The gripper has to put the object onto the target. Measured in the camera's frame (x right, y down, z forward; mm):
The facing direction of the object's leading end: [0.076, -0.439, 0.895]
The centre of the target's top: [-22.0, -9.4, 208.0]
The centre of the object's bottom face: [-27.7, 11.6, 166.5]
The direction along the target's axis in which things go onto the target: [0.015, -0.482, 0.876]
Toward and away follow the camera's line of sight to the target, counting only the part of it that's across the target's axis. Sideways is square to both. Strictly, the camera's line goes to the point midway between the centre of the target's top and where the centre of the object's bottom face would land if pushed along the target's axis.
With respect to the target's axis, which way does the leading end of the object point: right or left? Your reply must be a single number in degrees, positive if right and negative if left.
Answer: 4.1
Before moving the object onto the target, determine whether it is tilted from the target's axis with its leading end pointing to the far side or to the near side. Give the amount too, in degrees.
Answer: 1.6° to the far side
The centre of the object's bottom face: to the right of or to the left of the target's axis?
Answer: Left
